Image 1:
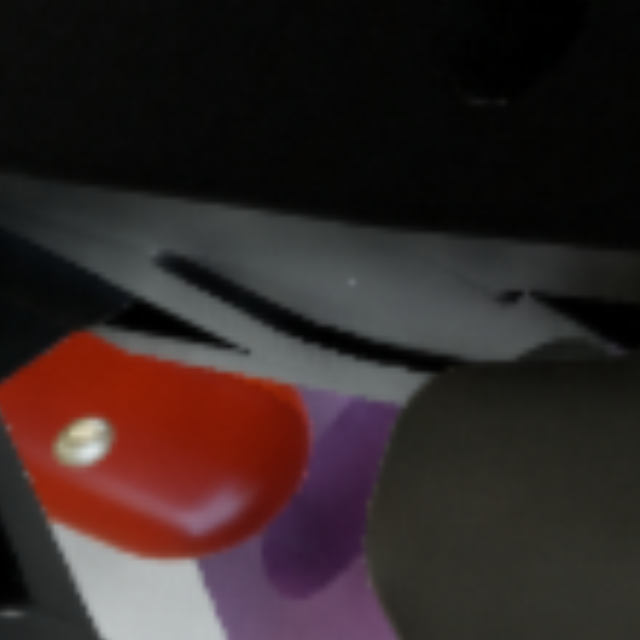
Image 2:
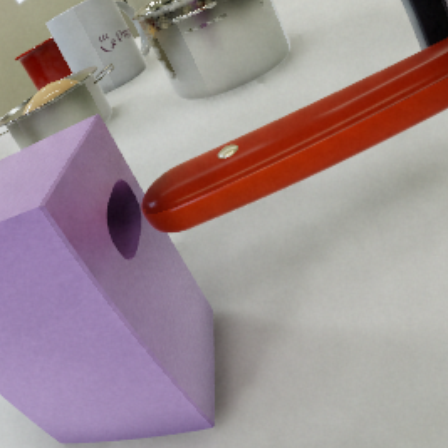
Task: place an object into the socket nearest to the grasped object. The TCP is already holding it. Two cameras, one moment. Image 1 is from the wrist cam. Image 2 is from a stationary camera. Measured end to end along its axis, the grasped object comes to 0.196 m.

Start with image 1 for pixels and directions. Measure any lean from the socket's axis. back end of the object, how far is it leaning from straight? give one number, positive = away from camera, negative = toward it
-3.8°
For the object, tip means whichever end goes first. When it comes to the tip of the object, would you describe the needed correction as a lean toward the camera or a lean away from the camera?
Toward
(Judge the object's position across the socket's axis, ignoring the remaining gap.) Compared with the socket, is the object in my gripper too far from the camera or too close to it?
It's too far from the camera.
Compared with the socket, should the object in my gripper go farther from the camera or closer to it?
It should go closer to the camera.
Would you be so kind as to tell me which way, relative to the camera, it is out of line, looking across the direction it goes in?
Away from the camera
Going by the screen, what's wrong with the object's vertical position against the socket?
It's low
